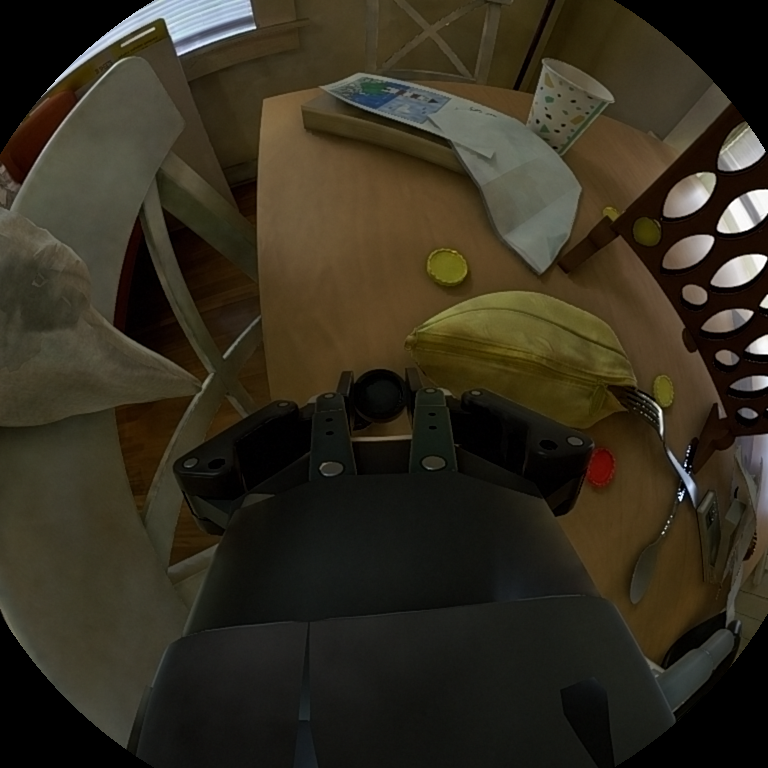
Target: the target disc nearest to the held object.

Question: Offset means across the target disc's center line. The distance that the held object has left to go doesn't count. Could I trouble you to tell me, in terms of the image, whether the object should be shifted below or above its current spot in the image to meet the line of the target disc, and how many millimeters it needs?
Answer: Below, 2.6 mm

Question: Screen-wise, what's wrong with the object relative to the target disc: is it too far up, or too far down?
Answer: It's too far up on the screen.

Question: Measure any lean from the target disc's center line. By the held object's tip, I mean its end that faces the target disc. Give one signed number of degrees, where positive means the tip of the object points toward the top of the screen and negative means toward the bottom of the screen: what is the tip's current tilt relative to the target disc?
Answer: -20

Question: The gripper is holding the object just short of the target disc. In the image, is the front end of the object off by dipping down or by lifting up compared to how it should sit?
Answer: down
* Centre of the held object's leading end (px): (380, 398)
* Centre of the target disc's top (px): (354, 406)
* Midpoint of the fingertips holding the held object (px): (380, 386)
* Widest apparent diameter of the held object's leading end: 55 px
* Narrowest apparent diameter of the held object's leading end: 49 px
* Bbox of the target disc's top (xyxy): [330, 383, 378, 430]
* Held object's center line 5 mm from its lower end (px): (380, 394)
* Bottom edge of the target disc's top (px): (353, 431)
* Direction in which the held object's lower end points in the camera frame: [-0.02, 0.49, 0.87]
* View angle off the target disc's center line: 6°

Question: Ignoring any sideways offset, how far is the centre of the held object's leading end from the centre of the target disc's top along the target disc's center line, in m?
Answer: Hard to tell when looking along the axis: roughly 0.0180 to 0.0400 m. A look from the side would help.
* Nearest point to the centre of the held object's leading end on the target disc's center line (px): (351, 402)
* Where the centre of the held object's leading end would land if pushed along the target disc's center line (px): (379, 403)
